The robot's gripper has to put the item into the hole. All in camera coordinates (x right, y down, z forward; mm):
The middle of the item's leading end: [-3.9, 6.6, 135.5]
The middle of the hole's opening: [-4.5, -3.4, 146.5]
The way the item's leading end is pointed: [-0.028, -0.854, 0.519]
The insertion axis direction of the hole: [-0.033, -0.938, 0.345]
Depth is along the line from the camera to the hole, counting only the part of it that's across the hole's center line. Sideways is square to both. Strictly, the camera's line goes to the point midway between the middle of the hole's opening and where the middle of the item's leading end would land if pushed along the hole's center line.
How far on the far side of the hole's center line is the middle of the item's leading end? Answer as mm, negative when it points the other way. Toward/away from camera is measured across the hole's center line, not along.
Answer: -7
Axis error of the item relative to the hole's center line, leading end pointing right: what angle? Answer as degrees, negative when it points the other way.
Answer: 0
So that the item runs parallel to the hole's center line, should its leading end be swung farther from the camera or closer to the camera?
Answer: closer
